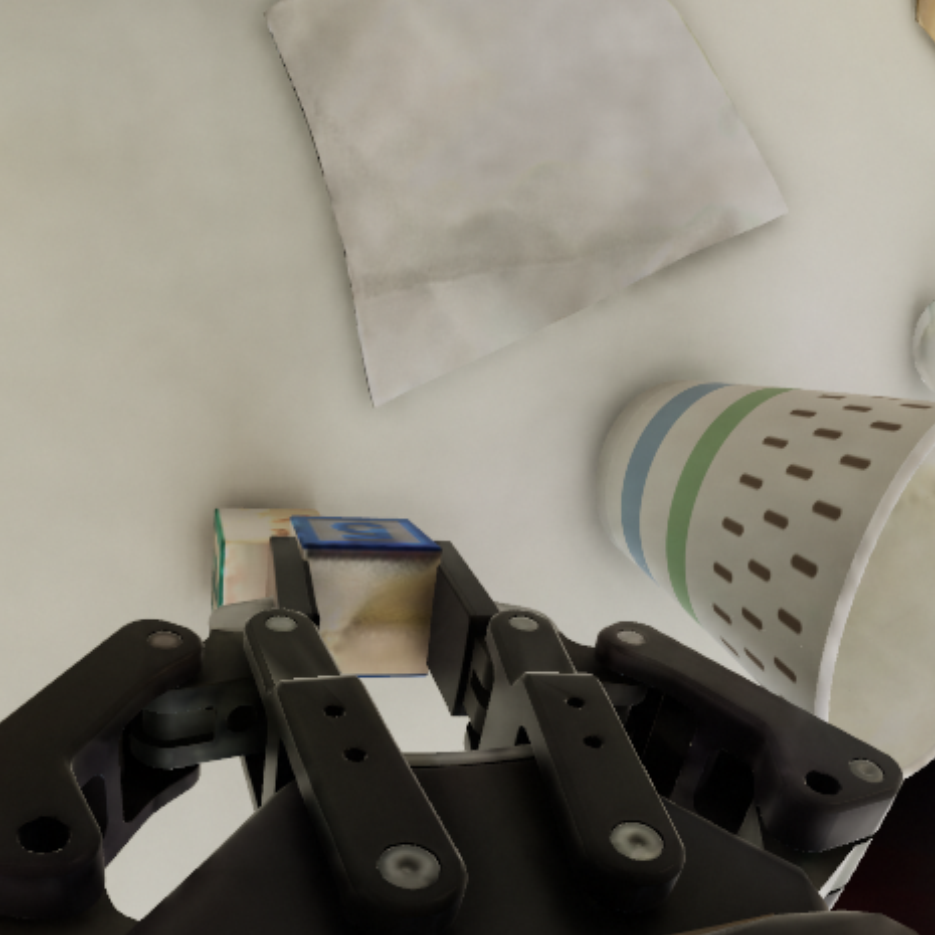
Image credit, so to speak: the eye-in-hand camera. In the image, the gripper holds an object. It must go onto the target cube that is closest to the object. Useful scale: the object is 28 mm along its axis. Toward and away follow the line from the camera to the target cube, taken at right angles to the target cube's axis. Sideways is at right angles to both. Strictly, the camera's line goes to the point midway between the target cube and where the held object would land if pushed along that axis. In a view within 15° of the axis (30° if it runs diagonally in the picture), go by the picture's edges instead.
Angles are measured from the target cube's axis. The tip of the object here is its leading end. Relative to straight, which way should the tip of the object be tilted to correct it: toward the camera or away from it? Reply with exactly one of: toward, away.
toward
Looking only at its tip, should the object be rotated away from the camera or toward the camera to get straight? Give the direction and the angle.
Toward the camera, 6.5°
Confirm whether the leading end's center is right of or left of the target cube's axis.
Right
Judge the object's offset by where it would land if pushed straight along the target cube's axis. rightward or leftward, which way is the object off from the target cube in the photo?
rightward
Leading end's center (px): (346, 575)
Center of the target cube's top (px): (277, 598)
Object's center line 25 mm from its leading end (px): (365, 609)
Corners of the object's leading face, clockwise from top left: (289, 514), (409, 518), (398, 631), (283, 630)
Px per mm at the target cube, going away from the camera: 3.7
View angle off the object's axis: 18.9°
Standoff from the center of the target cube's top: 4.3 mm
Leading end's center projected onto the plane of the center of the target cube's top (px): (342, 568)
